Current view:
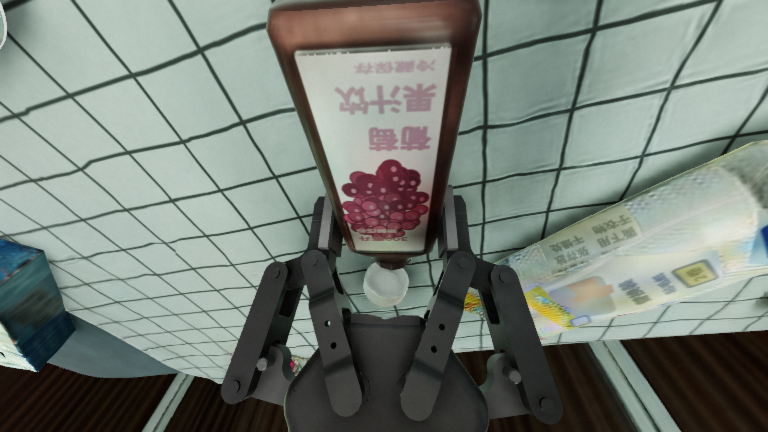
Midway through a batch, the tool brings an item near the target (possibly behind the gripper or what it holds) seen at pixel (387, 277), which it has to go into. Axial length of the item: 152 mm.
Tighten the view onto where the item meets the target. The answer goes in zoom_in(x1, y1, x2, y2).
zoom_in(290, 100, 500, 310)
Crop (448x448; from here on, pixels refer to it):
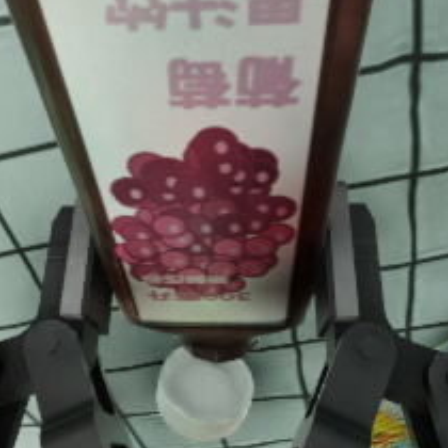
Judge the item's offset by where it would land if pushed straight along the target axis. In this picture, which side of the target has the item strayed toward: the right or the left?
It has strayed toward the left.
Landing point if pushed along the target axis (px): [205, 372]
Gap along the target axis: 0.030 m
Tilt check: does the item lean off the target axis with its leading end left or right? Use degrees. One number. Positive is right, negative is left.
9.3
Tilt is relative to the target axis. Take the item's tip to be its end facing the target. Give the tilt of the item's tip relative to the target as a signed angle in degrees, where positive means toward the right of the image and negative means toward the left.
+9.3°
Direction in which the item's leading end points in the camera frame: [0.06, 0.60, 0.80]
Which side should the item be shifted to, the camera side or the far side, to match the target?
The camera side, 3 mm.
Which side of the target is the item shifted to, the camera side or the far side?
The far side, 3 mm.
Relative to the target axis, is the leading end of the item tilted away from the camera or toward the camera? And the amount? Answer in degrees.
Away, 15.6 degrees
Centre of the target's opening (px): [207, 379]
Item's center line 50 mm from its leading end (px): [212, 237]
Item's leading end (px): [218, 322]
